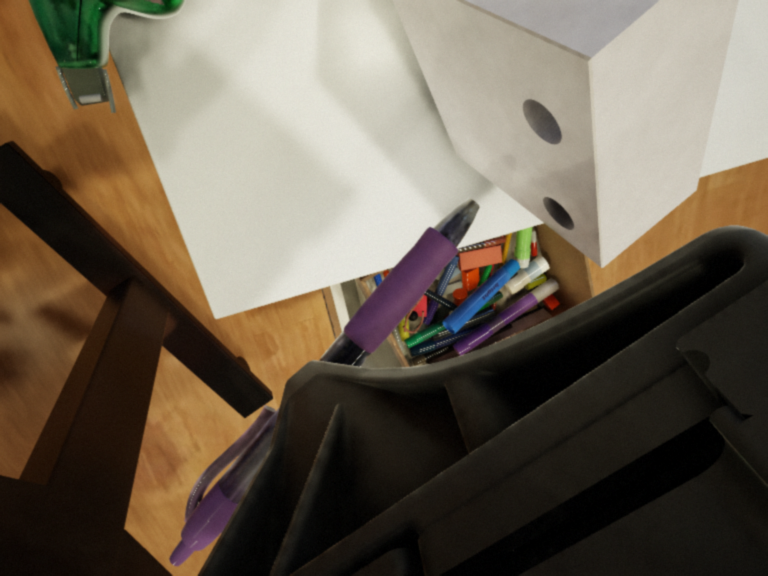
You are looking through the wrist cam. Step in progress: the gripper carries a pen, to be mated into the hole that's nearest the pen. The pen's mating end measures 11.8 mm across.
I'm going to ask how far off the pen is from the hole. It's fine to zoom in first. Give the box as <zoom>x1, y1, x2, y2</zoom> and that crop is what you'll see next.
<zoom>290, 40, 590, 340</zoom>
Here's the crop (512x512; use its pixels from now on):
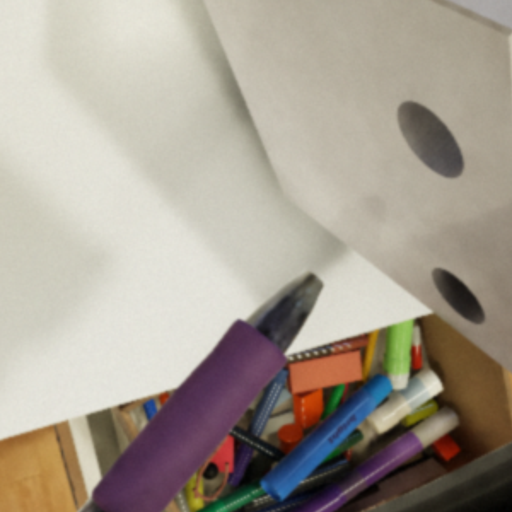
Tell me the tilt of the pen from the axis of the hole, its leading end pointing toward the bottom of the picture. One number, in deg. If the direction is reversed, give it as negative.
-10.1
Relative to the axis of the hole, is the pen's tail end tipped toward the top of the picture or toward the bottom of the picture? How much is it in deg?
10.1° down
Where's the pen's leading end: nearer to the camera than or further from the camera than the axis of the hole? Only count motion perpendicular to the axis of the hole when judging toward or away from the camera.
further
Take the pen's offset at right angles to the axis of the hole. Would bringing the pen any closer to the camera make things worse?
No
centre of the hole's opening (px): [429, 140]
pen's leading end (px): [314, 277]
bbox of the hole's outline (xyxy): [397, 101, 463, 178]
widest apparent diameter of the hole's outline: 93 px
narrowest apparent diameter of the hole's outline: 42 px
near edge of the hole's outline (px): [445, 125]
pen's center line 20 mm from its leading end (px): [240, 366]
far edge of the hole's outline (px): [415, 154]
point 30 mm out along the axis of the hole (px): [293, 255]
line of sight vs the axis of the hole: 66.3°
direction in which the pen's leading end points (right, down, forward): [0.64, -0.77, -0.04]
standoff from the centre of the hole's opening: 29.0 mm
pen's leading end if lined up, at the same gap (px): [297, 252]
